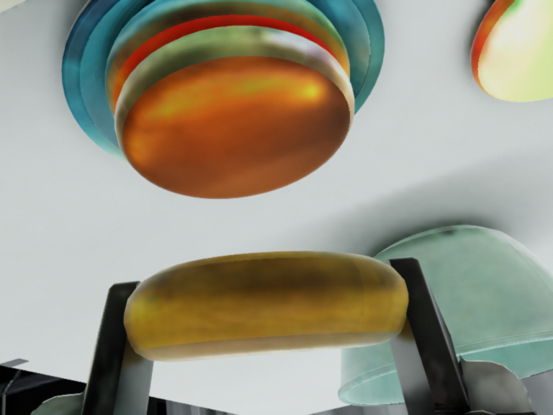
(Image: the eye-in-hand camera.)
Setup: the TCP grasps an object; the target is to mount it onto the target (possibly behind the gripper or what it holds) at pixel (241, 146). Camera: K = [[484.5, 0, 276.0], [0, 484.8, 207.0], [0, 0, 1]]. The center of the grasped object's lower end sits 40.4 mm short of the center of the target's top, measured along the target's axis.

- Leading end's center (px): [265, 271]
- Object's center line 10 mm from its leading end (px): [268, 313]
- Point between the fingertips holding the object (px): [266, 279]
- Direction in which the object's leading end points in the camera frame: [-0.08, -0.95, 0.30]
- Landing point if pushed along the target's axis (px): [243, 142]
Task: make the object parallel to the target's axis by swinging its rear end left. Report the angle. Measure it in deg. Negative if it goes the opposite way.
-6
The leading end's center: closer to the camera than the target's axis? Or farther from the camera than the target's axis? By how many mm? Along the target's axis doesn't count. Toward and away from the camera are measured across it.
1.6 mm closer
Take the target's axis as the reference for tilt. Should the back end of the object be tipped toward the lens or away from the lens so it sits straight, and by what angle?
Toward the lens, 13°
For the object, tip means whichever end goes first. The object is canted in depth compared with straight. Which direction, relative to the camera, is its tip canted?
Toward the camera
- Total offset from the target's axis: 1.8 mm
